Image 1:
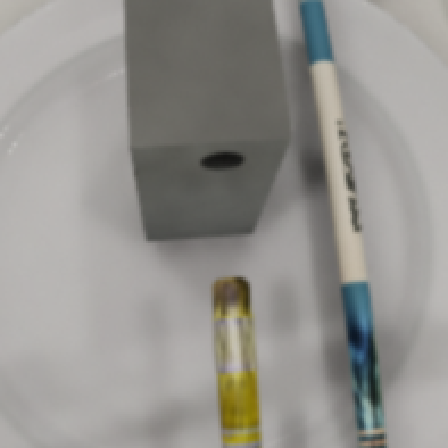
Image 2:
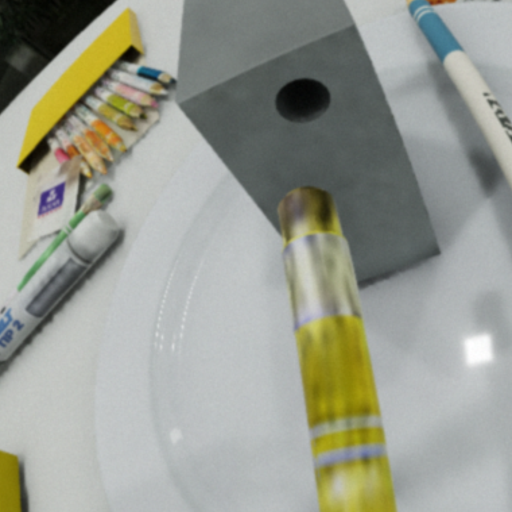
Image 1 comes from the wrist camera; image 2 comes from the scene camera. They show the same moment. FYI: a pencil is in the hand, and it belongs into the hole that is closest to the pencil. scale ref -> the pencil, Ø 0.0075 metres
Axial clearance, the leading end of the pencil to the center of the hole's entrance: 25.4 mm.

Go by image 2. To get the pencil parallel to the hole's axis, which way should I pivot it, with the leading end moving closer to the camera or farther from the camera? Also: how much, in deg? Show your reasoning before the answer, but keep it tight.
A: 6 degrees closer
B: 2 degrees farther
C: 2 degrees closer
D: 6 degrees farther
If it were straight, the pencil would be seen about 48° from end-on
It's seen about 54° from end-on
Its rear end leans 54 - 48 = 6° farther from the camera, so its leading end points closer to the camera
Answer: D
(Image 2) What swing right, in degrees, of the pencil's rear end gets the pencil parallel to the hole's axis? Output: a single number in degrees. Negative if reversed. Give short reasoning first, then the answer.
Leading end at (304, 199)
30 mm back along its center line: (350, 456)
If it were straight, that would be at (344, 450)
The difference has a component of 4.3 px right
At about 10.76 px/mm, that's 4.3 / 10.76 = 0.4 mm
Its rear end leans asin(0.4 / 30) = 1° that way, so its leading end points left
Answer: -1
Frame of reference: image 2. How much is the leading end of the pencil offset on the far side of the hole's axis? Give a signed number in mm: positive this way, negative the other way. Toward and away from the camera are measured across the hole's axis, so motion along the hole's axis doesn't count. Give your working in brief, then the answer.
Image 2: leading end at (304, 199), hole at (303, 101)
Image 1: leading end at (230, 279), hole at (222, 161)
Let g be the gap along the axis, d the offset away from image 2's camera, and s the offset to the right in image 2
s ≈ -2.5 mm
In image 2 it looks 11.5 mm out along the axis: 0.6 g + 0.8 d + 0.02 s = 11.5
In image 1 it looks 21.5 mm out along the axis: 0.93 g + 0.36 d + 0.13 s = 21.5
Solving: g = 25.2 mm, d = -4.5 mm
Answer: -4.5
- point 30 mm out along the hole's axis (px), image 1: (236, 308)
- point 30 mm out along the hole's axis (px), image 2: (335, 250)
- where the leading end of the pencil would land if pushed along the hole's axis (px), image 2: (282, 80)
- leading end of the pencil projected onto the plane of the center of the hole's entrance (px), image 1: (218, 151)
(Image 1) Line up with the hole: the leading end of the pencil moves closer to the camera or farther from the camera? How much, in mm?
farther, 5.4 mm
